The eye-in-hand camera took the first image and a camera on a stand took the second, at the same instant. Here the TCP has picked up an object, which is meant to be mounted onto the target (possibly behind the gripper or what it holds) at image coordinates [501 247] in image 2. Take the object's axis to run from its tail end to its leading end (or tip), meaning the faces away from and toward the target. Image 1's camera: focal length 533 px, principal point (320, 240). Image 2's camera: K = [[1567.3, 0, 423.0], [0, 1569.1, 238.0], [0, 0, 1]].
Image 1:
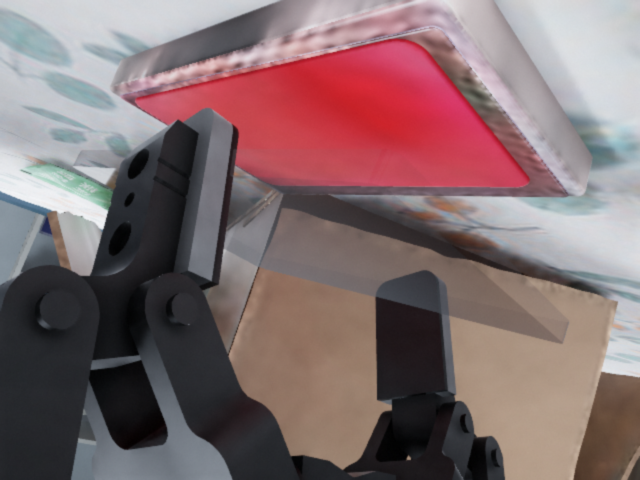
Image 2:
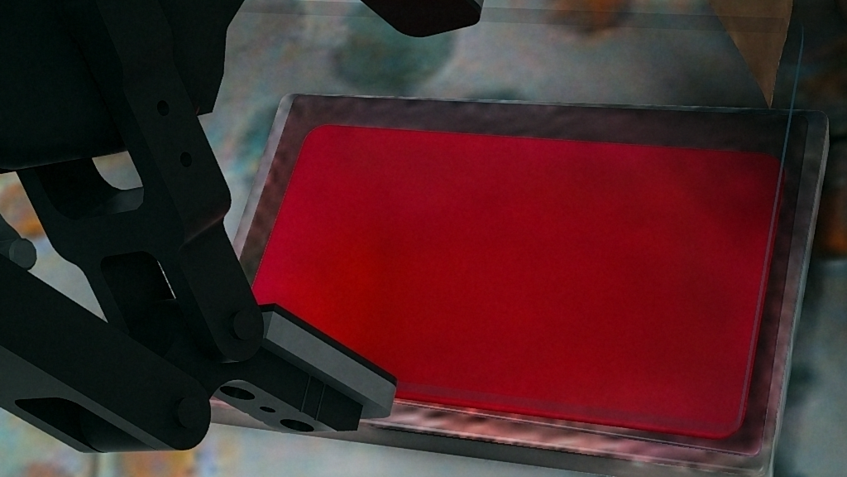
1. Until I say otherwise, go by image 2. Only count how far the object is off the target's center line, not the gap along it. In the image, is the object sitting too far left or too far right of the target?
Left
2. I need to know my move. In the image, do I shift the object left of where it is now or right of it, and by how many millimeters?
Right of it, 4.8 mm
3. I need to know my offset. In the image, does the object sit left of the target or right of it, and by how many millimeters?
Left of it, 4.8 mm
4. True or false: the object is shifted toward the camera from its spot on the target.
True
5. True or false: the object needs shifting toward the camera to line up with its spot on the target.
False
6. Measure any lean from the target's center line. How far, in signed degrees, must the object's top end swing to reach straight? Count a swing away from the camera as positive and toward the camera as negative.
+5°
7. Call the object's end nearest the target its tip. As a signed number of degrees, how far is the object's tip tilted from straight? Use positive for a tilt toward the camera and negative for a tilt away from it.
-5°
